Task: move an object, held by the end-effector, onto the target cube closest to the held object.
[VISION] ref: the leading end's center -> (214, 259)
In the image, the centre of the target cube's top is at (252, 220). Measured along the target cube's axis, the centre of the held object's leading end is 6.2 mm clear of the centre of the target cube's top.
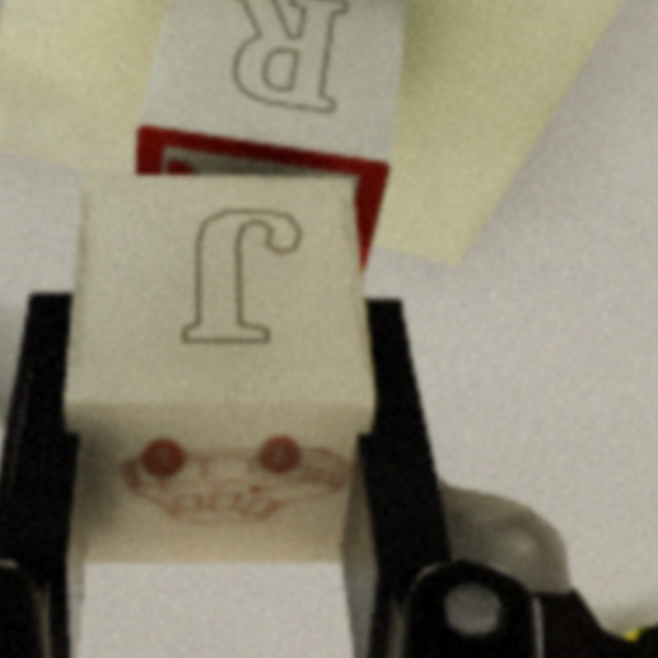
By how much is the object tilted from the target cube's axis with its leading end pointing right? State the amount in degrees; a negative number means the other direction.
-8.5
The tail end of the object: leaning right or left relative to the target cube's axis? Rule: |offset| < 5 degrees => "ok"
right
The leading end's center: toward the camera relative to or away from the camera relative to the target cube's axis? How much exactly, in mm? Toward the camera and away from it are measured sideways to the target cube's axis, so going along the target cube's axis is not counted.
away, 0.5 mm
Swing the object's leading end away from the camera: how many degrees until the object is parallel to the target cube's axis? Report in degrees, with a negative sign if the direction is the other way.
-6.9
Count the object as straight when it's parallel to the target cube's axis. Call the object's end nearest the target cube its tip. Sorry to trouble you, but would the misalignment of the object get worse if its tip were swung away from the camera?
Yes
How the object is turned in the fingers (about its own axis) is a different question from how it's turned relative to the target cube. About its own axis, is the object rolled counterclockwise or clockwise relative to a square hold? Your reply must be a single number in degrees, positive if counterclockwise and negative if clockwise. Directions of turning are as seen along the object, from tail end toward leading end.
0.4
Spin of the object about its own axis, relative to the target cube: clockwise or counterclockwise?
counterclockwise
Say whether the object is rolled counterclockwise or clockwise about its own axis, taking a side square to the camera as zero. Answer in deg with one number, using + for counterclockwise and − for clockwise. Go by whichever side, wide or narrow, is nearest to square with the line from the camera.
-1.9
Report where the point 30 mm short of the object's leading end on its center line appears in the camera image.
(216, 482)
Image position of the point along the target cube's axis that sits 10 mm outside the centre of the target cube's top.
(241, 289)
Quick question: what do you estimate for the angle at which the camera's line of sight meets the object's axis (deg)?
48.4 degrees
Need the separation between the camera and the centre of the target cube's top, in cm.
18.1 cm
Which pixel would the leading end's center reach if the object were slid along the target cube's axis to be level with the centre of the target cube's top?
(222, 217)
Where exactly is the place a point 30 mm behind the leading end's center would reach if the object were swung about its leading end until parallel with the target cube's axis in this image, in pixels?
(170, 495)
